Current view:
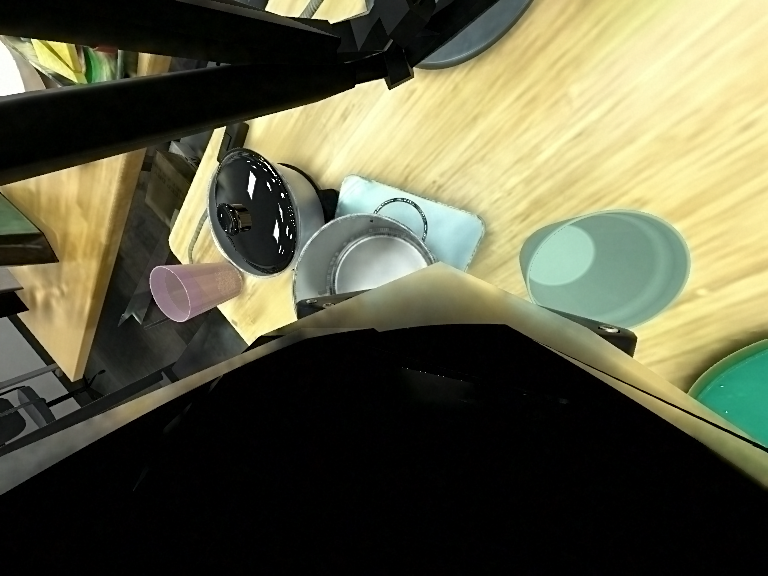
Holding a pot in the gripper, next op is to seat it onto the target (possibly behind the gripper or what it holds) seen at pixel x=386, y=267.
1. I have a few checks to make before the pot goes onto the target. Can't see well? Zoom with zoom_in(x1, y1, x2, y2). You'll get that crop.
zoom_in(220, 130, 530, 440)
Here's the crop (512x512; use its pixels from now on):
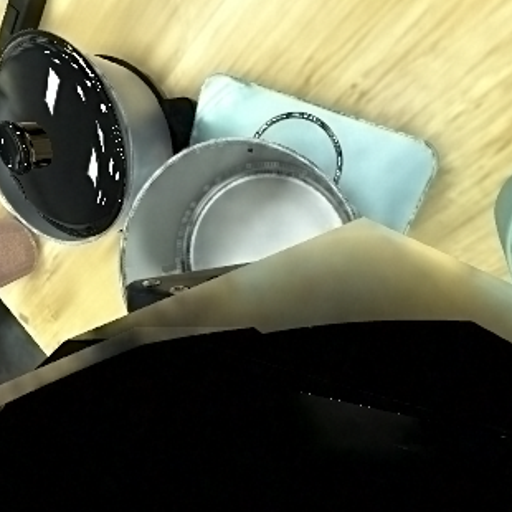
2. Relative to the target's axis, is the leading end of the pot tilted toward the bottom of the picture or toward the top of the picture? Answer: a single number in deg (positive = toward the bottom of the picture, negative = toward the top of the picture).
9
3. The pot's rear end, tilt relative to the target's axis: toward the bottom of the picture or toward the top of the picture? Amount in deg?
Up, 9 degrees
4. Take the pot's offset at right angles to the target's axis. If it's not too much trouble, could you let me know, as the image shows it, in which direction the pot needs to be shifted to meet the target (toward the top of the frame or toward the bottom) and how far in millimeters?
Toward the top of the frame, 14.8 mm
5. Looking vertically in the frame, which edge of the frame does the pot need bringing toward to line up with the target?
The top edge
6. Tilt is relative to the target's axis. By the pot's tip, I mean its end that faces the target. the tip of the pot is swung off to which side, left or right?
left
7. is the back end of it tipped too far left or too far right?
right
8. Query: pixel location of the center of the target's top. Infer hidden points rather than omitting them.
x=275, y=227
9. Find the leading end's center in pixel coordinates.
x=266, y=258
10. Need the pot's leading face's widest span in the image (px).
175 px
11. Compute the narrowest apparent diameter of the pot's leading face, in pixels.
167 px
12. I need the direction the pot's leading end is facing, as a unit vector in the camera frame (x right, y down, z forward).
[0.25, -0.13, 0.96]
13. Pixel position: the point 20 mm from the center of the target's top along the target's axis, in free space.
x=264, y=234
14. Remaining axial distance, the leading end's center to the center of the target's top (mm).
Hard to tell from this far: roughly 5 to 30 mm. A closer look would help.
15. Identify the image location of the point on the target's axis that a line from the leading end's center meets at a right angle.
x=264, y=234
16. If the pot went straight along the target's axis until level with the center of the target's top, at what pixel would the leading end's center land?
x=277, y=250
